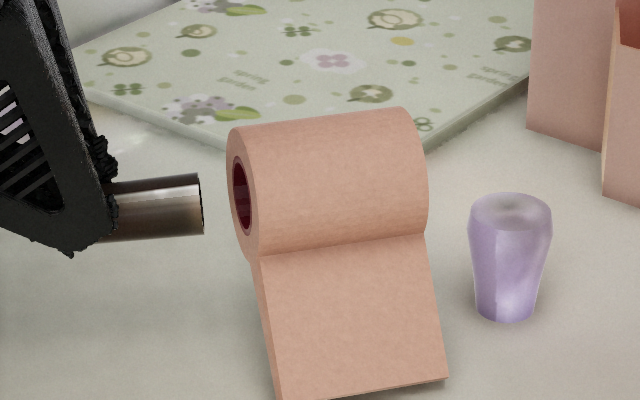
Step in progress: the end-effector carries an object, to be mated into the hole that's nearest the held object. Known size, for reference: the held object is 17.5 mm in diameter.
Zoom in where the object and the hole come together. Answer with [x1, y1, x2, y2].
[90, 100, 300, 310]
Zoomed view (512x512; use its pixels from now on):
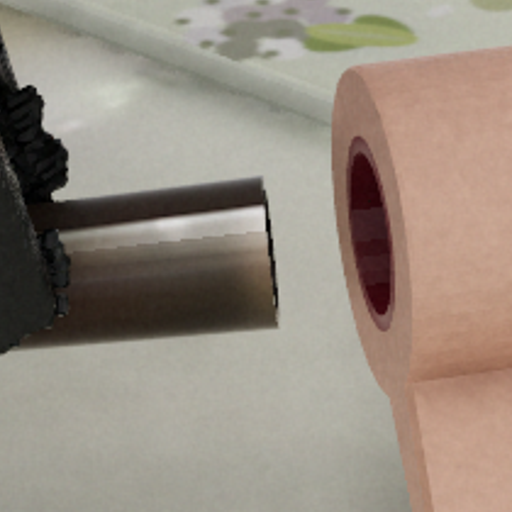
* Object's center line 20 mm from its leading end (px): [94, 270]
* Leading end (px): [271, 252]
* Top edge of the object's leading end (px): [262, 174]
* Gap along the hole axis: 11.6 mm
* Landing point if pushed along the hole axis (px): [371, 238]
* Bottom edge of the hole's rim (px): [381, 316]
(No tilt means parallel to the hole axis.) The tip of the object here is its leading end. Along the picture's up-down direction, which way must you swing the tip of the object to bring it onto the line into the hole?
Upward
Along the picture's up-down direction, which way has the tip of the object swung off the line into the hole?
Downward
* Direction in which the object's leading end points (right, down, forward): [0.99, -0.11, 0.03]
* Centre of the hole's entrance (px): [370, 233]
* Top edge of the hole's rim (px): [359, 151]
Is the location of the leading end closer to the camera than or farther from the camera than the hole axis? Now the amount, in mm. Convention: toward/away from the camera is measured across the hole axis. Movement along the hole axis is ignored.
Closer, 0.1 mm
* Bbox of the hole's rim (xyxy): [350, 152, 391, 315]
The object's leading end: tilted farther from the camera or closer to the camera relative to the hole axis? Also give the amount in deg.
Closer, 12.5 degrees
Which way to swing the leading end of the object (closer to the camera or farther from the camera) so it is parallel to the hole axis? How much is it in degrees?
Farther, 12.5 degrees
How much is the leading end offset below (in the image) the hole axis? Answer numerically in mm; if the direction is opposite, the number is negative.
0.5
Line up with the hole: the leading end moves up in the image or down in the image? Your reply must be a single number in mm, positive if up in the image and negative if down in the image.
0.5
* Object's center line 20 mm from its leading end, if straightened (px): [96, 276]
